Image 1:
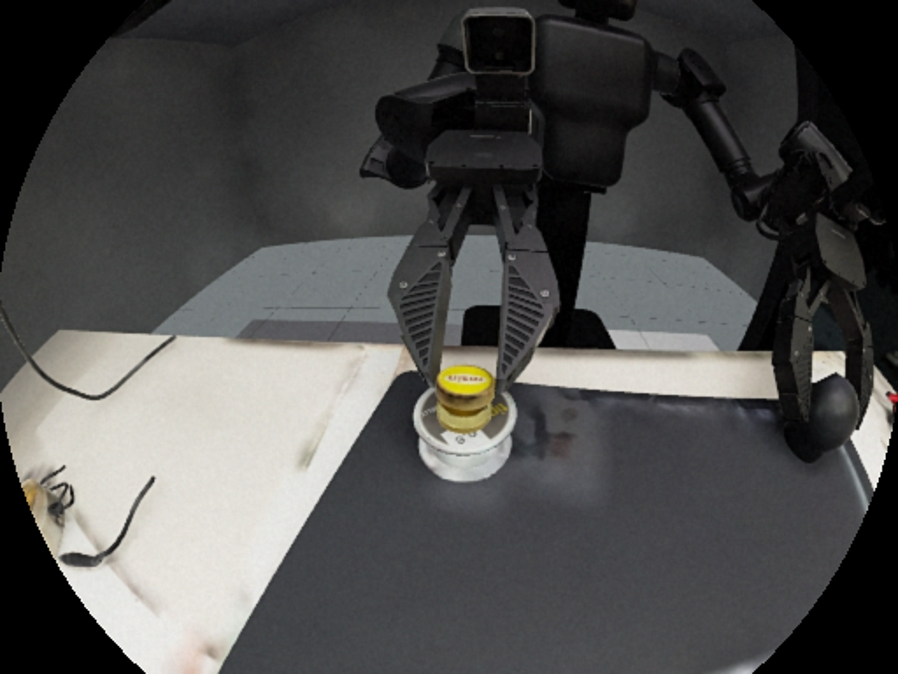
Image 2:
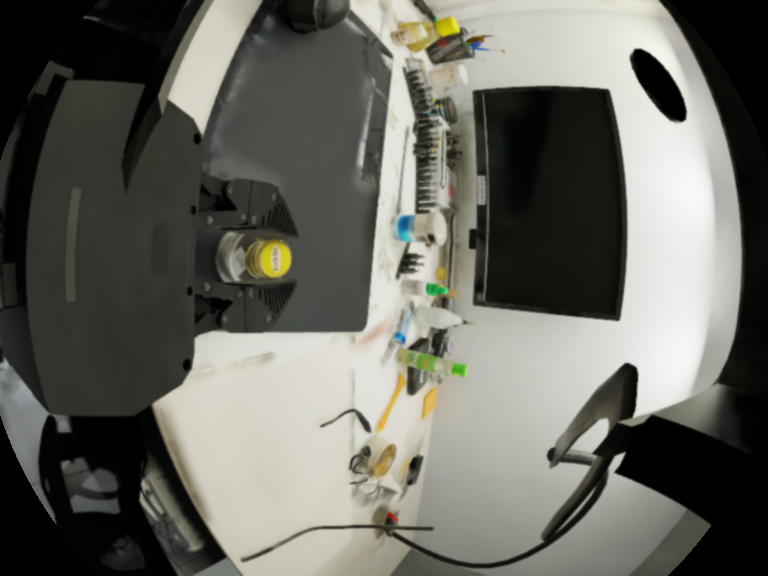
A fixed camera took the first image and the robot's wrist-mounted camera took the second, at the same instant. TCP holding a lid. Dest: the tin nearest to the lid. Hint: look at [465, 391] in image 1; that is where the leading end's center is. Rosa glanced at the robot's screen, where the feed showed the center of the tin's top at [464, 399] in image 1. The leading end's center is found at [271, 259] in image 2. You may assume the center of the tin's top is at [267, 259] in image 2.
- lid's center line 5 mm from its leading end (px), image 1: [465, 383]
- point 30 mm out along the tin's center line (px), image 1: [464, 354]
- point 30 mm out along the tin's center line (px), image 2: [289, 260]
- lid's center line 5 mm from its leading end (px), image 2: [274, 259]
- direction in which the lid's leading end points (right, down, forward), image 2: [-0.73, -0.09, 0.68]
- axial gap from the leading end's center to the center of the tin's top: 5.7 mm
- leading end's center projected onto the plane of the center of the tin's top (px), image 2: [267, 259]
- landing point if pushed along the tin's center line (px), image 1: [465, 399]
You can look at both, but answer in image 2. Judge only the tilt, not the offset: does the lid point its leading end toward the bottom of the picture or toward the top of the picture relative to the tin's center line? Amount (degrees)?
down, 1 degree
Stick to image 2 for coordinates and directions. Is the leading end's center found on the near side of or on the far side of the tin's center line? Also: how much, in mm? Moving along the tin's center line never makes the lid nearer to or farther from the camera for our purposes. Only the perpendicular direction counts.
far side, 0.3 mm
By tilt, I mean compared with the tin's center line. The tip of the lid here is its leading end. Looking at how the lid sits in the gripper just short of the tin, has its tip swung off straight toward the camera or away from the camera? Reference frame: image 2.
Its tip has swung 10° away from the camera.
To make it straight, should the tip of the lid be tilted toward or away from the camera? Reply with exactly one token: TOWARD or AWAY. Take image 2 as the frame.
TOWARD
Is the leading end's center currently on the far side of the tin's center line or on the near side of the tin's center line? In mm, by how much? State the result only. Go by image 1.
near side, 0.4 mm
